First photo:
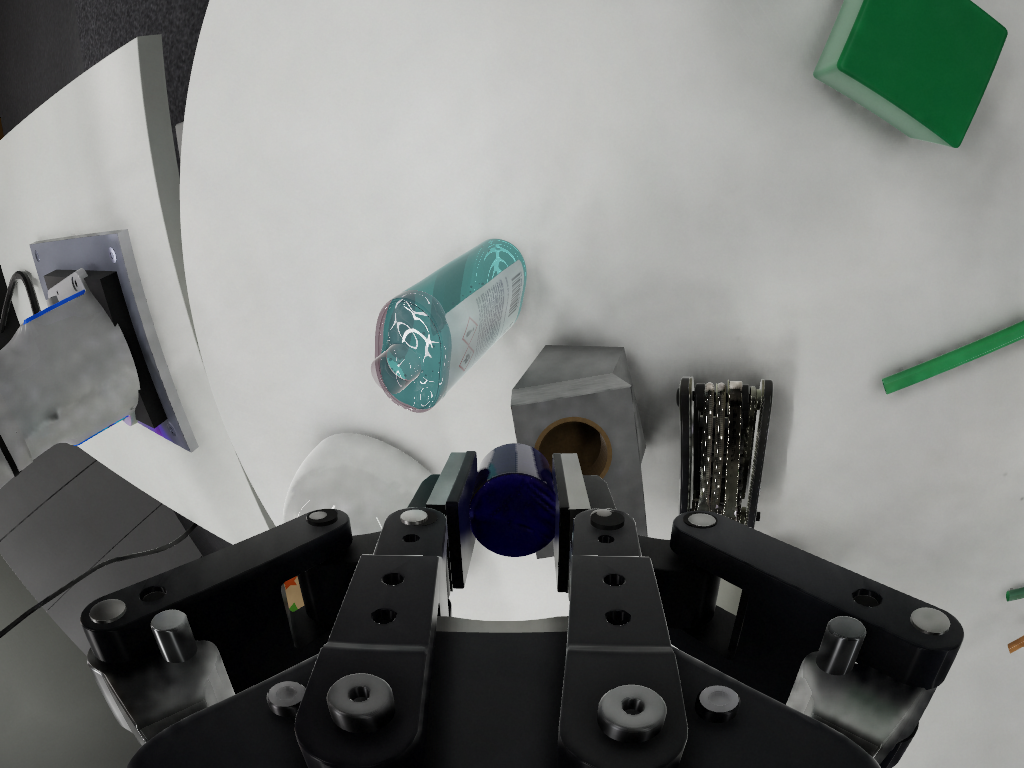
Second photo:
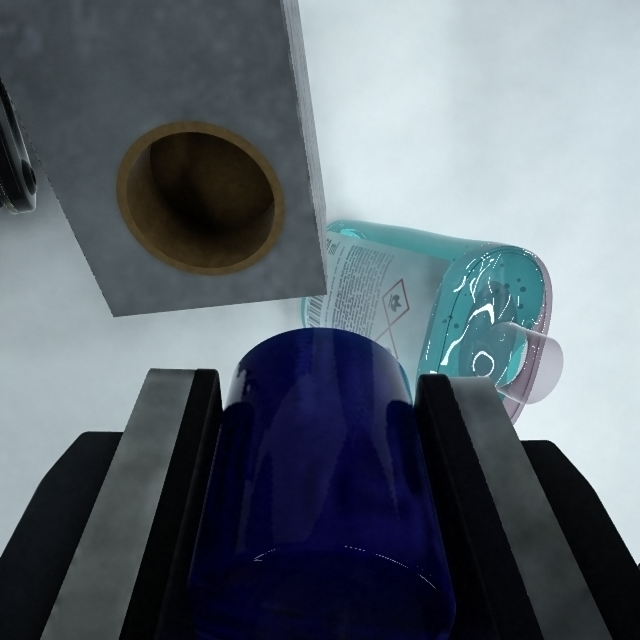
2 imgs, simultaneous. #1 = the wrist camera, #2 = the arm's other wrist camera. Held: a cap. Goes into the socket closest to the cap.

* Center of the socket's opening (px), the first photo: (572, 455)
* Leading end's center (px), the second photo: (319, 398)
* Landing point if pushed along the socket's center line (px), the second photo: (320, 233)
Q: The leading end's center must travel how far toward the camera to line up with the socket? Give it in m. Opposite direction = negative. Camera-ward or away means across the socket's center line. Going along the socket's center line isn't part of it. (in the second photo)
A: 0.0003
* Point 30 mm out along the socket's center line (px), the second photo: (161, 305)
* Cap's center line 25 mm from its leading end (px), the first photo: (514, 514)
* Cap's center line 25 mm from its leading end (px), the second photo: (316, 606)
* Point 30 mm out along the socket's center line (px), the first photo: (582, 481)
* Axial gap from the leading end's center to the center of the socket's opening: 0.0416 m
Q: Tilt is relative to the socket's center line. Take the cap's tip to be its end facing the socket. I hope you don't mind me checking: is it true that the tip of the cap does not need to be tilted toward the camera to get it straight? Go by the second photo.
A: No
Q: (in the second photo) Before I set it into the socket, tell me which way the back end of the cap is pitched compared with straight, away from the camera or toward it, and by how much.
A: Toward the camera by 2°
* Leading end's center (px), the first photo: (514, 478)
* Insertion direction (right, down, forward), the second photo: [0.00, -0.62, 0.79]
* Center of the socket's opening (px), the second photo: (201, 205)
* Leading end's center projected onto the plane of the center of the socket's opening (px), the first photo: (515, 443)
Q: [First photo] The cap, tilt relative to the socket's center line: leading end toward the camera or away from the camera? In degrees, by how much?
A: Toward, 3°
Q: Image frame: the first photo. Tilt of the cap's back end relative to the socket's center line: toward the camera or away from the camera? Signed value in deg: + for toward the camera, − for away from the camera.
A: -3
